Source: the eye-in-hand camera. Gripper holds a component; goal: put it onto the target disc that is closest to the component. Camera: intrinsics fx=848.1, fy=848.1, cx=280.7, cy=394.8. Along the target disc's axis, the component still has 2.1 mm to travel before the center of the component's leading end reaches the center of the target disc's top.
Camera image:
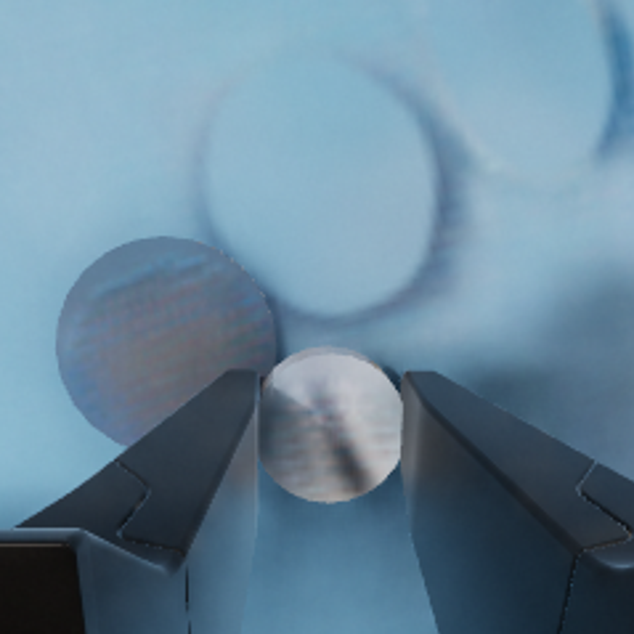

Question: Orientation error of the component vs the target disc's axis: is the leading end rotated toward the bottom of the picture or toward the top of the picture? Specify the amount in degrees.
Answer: Up, 2.8 degrees
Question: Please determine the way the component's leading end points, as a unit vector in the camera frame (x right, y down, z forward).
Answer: [-0.02, -0.23, 0.97]
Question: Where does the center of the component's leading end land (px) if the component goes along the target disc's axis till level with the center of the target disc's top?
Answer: (325, 415)
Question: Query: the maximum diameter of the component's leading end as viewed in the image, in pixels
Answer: 147 px
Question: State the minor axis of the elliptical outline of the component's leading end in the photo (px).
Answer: 141 px
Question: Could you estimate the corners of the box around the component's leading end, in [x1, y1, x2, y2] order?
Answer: [253, 345, 399, 487]
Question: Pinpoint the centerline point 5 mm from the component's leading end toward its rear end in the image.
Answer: (329, 428)
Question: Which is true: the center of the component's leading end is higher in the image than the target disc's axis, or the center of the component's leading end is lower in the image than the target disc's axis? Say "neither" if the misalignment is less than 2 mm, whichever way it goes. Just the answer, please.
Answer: Lower
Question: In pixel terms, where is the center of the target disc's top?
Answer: (166, 348)
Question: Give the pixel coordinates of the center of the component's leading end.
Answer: (326, 418)
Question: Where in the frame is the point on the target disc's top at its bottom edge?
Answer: (169, 455)
